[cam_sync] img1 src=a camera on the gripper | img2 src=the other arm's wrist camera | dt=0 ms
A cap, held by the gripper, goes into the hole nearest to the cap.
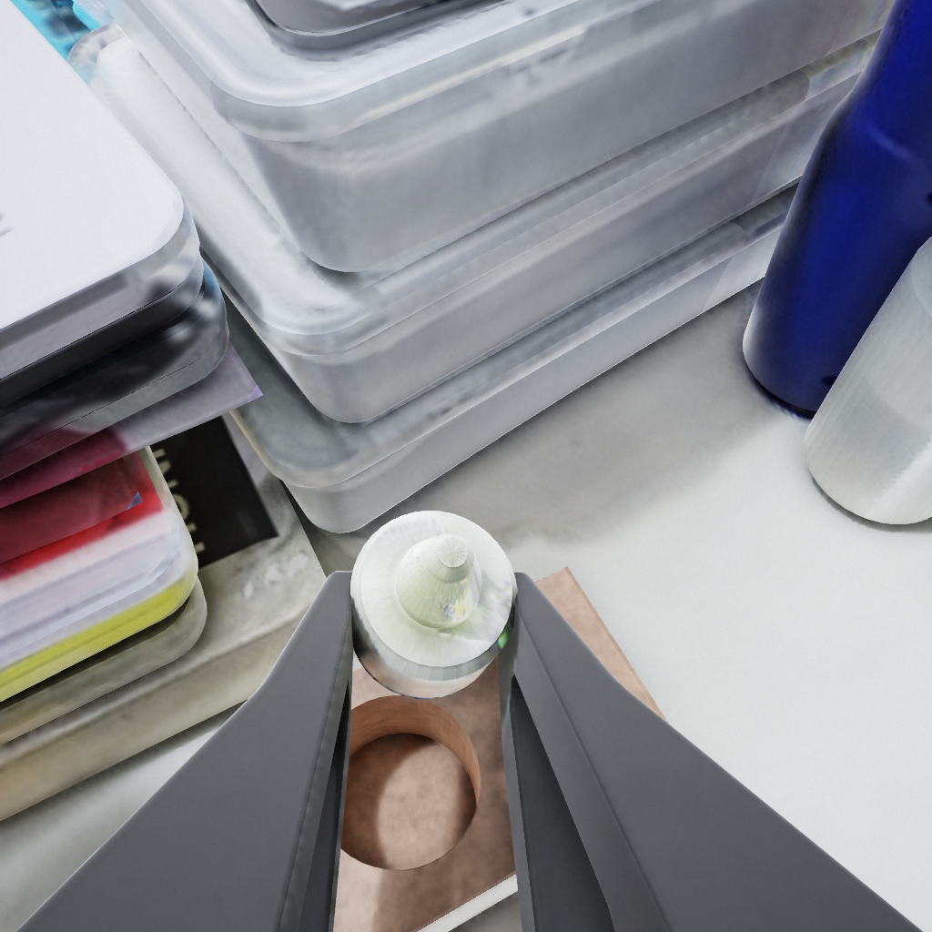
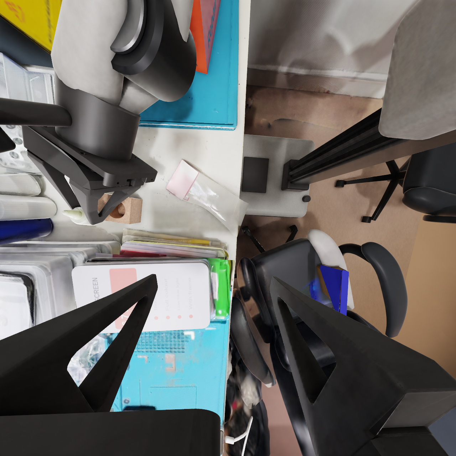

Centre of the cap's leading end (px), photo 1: (422, 624)
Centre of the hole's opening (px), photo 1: (396, 778)
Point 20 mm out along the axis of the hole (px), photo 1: (389, 747)
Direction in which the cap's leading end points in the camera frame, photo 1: [-0.11, 0.38, 0.92]
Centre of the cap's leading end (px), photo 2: (93, 217)
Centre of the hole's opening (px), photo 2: (116, 209)
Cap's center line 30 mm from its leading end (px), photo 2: (71, 214)
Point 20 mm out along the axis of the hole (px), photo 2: (106, 209)
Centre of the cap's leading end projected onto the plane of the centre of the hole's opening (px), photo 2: (107, 216)
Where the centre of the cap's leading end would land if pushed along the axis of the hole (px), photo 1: (425, 677)
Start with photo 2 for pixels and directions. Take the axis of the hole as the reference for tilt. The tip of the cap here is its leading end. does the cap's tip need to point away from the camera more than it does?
no
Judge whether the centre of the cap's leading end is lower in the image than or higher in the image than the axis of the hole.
Lower
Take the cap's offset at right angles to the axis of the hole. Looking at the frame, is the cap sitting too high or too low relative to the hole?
Too low
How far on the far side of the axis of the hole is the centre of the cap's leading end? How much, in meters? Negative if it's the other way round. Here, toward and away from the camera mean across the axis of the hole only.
0.0143
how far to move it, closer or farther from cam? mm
closer, 14.3 mm
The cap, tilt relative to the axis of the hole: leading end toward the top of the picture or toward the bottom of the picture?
Down
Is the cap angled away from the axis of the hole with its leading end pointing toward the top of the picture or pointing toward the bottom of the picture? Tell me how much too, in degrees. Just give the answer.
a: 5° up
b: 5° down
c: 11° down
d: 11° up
c
